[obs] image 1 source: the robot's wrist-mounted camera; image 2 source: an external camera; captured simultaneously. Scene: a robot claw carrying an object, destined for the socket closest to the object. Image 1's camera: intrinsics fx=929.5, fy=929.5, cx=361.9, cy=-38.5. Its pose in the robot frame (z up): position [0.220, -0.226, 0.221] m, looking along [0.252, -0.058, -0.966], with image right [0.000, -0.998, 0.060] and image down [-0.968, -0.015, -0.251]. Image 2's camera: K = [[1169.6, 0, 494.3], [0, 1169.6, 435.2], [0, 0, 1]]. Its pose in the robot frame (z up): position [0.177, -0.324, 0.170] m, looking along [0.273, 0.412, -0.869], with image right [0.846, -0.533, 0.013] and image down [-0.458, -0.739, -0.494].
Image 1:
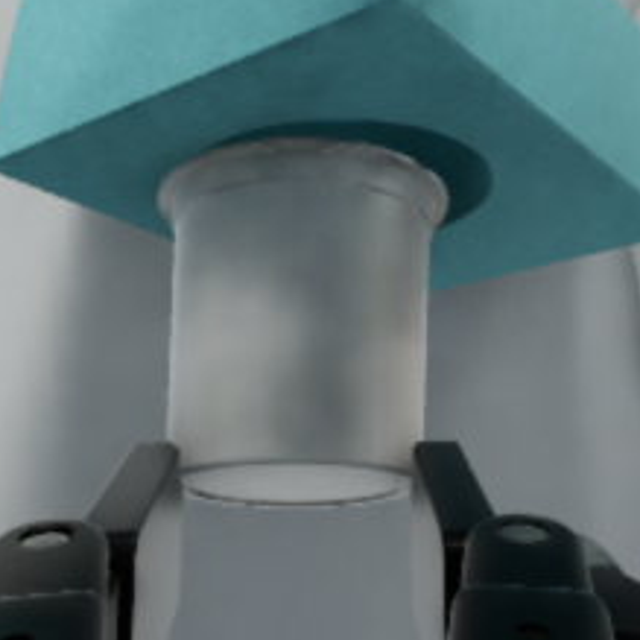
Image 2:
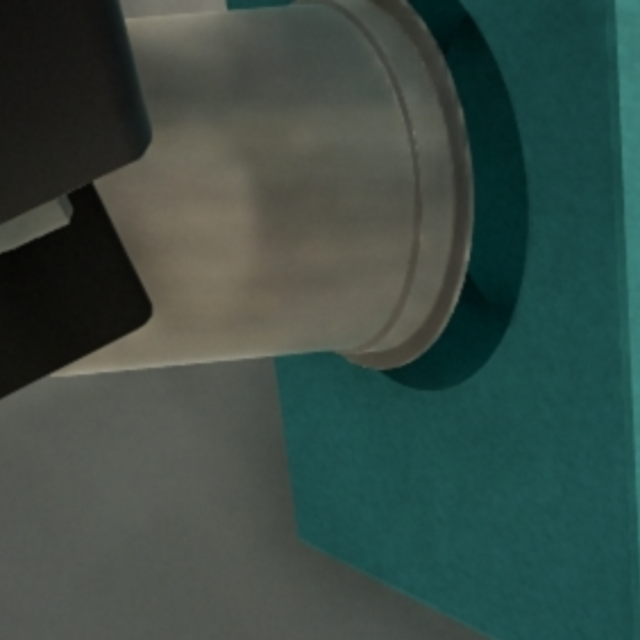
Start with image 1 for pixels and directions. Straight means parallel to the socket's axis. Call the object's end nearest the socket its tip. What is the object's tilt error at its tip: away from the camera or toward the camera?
The tip is off by 2° away from the camera.
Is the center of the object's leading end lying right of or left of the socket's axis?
left
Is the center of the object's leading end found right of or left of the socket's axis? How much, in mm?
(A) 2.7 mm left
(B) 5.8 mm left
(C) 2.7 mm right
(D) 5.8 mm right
B
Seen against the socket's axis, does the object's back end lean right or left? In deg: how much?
1° left
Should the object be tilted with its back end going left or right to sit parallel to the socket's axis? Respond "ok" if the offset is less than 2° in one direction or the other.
ok
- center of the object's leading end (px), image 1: (304, 203)
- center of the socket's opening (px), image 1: (337, 190)
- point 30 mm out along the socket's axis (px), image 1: (338, 375)
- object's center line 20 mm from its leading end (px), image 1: (300, 320)
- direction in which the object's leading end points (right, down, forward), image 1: [-0.01, -0.78, 0.62]
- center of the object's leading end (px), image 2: (357, 179)
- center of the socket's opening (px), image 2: (392, 185)
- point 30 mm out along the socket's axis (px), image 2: (172, 216)
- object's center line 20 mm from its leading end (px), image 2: (217, 191)
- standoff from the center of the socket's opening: 1.0 mm
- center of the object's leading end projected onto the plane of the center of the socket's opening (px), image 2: (363, 178)
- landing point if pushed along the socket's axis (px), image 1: (304, 198)
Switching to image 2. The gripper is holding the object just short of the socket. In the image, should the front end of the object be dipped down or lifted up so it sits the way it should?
up
